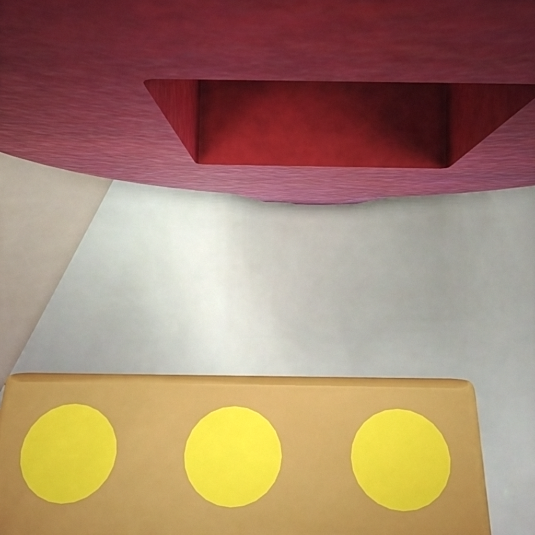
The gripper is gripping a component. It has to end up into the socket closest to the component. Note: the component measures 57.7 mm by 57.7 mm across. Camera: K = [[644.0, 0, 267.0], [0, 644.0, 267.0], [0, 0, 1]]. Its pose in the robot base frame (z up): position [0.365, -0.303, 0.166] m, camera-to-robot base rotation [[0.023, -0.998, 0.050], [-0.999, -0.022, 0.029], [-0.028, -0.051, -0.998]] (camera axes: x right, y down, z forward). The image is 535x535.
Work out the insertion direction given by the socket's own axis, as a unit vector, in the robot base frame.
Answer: [1.00, 0.00, 0.00]
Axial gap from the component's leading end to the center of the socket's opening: 50.5 mm
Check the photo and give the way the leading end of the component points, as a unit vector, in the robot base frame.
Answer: [0.93, 0.01, -0.36]
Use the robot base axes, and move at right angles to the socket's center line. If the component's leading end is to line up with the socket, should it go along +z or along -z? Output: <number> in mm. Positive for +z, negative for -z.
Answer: -15.2
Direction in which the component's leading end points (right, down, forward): [0.02, -0.91, 0.40]
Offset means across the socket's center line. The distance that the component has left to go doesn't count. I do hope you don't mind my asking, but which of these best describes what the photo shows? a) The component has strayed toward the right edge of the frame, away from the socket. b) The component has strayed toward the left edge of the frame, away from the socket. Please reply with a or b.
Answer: b
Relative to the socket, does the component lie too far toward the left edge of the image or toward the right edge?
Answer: It lies too far toward the left edge.
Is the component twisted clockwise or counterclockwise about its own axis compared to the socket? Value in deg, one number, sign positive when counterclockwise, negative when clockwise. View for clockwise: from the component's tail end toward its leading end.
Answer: 1
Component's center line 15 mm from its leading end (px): (246, 516)
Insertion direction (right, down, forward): [0.02, -1.00, 0.05]
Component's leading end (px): (250, 417)
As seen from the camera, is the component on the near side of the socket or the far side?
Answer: near
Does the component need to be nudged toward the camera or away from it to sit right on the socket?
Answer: Away from it
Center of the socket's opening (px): (329, 134)
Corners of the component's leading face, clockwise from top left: (2, 368), (477, 375), (401, 447), (117, 442)
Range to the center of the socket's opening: 12.5 cm
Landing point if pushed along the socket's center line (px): (257, 109)
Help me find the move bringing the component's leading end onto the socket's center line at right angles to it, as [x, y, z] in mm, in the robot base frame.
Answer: [0.0, -12.9, -15.2]
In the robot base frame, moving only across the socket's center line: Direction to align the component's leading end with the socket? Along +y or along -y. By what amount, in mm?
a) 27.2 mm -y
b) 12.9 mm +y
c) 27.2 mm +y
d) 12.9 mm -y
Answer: d
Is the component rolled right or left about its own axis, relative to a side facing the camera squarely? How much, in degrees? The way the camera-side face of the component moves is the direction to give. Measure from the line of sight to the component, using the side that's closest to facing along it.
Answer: Left, 4°
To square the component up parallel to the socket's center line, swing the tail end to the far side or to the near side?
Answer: Far side
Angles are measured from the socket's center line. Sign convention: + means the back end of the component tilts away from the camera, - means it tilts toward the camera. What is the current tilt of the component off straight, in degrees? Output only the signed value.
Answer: -21
